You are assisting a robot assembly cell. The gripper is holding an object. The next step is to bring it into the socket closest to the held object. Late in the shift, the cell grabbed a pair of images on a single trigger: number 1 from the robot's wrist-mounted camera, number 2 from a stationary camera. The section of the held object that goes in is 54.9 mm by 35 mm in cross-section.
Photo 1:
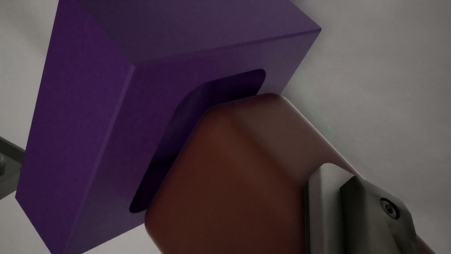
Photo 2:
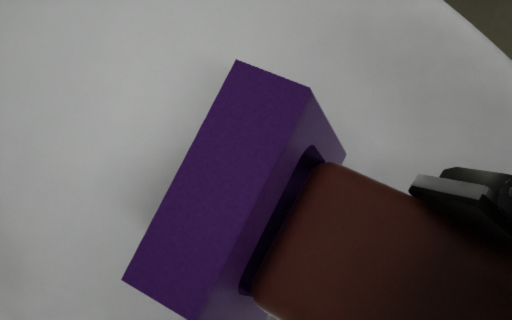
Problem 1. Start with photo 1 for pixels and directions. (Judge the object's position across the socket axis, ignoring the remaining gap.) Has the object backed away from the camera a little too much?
Yes
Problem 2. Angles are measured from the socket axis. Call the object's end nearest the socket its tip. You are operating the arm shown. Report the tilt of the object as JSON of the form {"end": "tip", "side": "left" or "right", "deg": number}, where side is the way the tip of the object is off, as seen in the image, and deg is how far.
{"end": "tip", "side": "right", "deg": 2}
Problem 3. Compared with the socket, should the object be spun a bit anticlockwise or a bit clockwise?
anticlockwise
